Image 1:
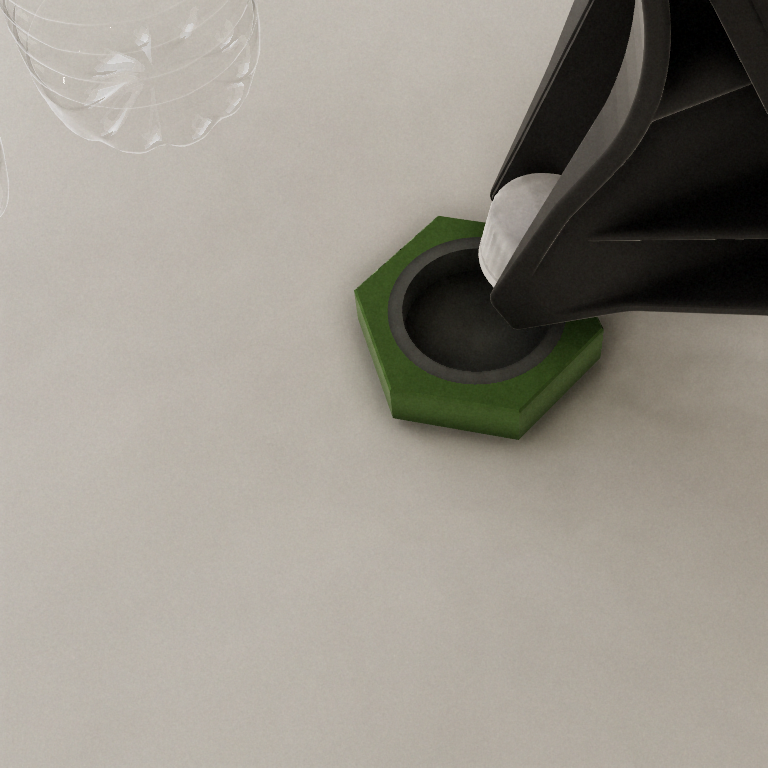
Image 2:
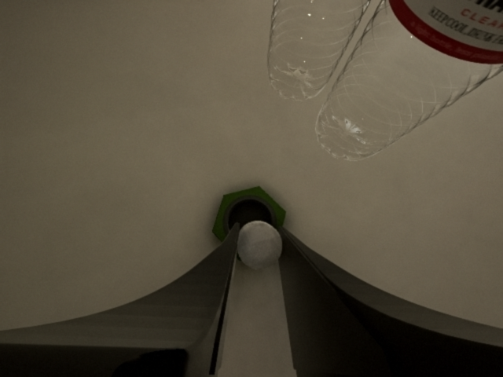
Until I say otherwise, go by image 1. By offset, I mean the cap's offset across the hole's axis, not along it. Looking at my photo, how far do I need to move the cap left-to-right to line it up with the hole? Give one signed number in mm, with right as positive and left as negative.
-14 mm
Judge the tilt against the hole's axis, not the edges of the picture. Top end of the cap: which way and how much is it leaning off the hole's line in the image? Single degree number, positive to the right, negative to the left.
10°
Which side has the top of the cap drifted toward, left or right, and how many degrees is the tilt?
Right, 10°
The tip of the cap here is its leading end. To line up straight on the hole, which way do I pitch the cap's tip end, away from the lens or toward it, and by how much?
Away from the lens, 4°
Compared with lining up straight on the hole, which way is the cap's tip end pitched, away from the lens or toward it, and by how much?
Toward the lens, 4°
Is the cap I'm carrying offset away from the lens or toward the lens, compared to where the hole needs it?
It's offset away from the lens.
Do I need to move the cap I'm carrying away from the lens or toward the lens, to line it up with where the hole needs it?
I need to move it toward the lens.
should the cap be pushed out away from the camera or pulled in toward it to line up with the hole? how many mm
pulled in toward the camera, 7 mm
